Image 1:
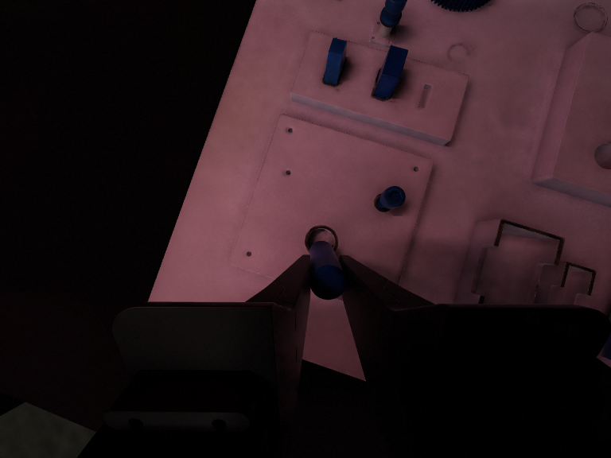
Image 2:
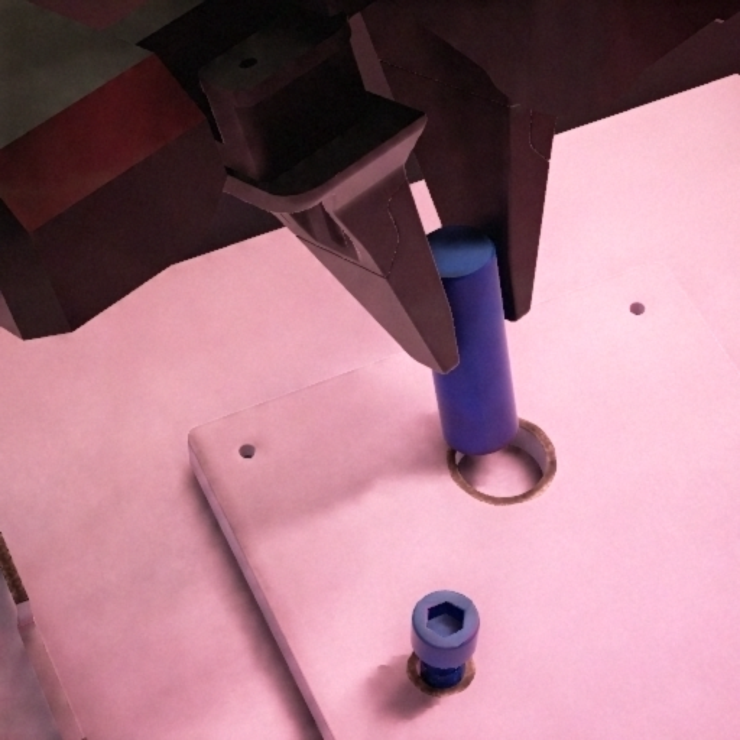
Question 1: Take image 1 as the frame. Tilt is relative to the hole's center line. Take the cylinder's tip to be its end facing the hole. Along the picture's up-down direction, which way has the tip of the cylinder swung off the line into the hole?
Upward
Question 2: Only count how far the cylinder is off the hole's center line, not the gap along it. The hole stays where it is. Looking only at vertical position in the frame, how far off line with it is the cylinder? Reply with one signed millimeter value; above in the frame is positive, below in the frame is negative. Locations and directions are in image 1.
-7 mm
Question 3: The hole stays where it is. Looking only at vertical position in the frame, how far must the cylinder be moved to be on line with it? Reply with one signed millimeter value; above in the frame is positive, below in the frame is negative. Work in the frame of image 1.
+7 mm
